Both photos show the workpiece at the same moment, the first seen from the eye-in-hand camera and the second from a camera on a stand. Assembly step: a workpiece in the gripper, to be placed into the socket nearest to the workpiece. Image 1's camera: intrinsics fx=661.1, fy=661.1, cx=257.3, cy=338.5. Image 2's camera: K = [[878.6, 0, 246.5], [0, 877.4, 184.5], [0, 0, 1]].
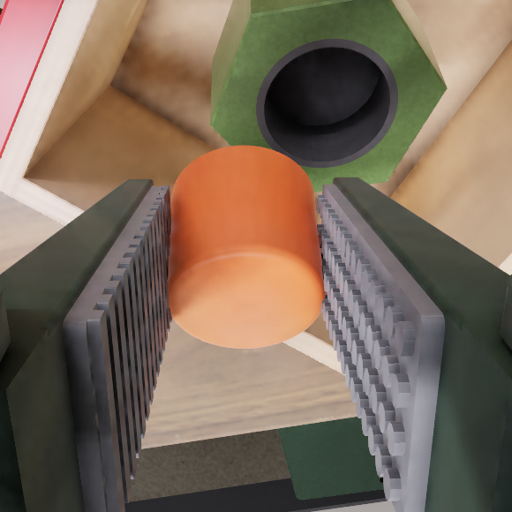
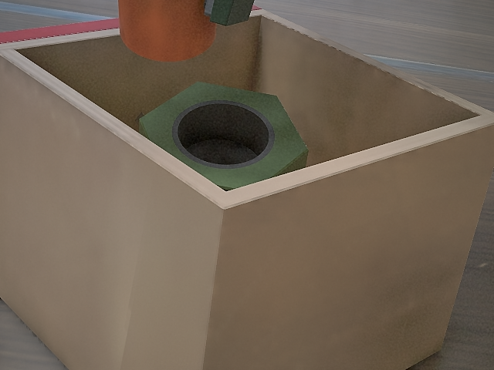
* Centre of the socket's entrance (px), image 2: [223, 133]
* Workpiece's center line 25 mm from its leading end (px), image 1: [246, 305]
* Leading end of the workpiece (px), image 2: [168, 30]
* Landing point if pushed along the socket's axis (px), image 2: [165, 116]
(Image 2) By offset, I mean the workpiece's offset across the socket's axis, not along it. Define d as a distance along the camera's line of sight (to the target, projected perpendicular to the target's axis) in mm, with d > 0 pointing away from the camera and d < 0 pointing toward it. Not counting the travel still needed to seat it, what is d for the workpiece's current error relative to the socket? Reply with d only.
6.0
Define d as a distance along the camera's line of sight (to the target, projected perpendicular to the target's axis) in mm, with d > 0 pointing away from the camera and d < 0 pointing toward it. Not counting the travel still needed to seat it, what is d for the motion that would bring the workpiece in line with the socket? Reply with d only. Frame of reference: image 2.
-6.0
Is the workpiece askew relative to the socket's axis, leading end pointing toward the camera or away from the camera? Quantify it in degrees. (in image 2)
Away, 4 degrees
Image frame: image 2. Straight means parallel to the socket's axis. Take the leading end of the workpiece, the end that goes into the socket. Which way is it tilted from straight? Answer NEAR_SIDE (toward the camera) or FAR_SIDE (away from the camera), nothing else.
FAR_SIDE
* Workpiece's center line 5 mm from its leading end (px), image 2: [168, 16]
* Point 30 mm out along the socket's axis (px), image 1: [341, 192]
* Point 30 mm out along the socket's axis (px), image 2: [230, 53]
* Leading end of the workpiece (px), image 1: [243, 203]
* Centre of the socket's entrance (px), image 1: [326, 108]
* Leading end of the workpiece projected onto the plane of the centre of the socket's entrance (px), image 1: [241, 110]
